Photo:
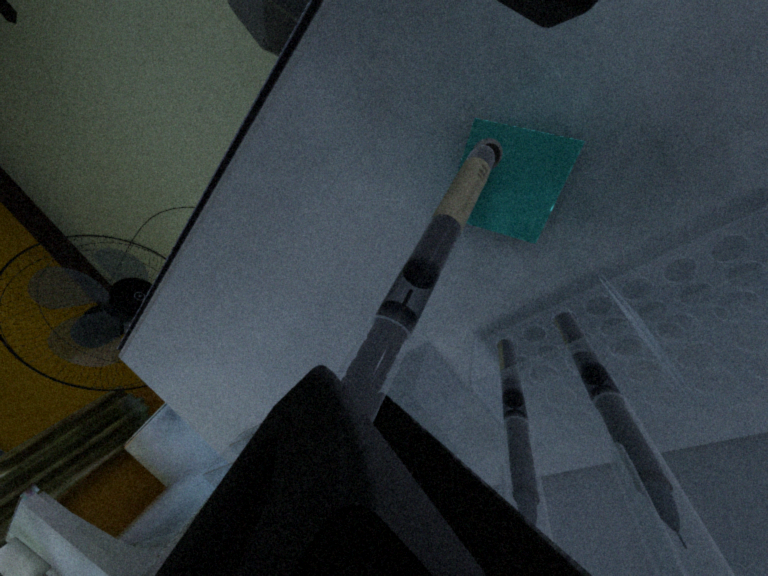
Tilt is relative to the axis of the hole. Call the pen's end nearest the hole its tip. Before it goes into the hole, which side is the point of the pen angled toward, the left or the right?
It's angled toward the right.
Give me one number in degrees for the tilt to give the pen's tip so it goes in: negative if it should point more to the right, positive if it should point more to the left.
+9°
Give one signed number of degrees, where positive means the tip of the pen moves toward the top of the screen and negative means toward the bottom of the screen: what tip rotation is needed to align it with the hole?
-28
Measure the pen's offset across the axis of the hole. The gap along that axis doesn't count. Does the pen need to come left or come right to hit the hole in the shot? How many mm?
Right, 1 mm
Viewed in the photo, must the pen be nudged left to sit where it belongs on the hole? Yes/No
No
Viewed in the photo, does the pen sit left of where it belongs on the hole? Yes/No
Yes
